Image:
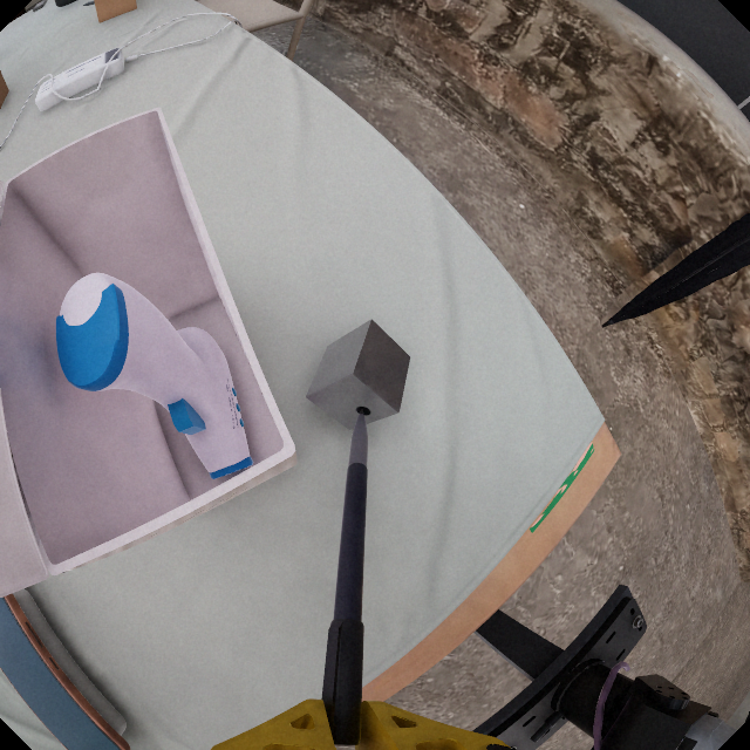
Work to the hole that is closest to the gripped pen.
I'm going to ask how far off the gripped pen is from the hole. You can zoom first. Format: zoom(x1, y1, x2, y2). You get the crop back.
zoom(280, 360, 400, 480)
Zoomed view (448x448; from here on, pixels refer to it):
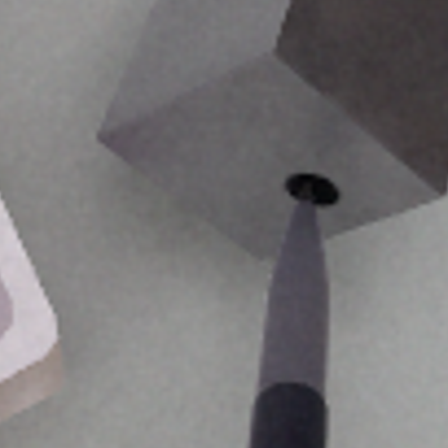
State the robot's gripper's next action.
Swing the gripped pen's back end 7.2° left and 18.5° farther from the camera, pivoting on its leading end. Shift the gripped pen 0.9 mm right and 4.9 mm farther from the camera. Then guide it straight in.
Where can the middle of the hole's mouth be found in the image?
(312, 190)
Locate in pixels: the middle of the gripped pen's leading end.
(306, 186)
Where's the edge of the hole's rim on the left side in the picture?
(286, 182)
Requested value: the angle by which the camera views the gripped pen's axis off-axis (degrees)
37.9°
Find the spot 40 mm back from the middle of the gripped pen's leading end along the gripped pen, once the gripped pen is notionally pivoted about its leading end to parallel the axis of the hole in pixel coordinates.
(230, 444)
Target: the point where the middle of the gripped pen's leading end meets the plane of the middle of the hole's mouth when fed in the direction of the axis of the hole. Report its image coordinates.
(311, 169)
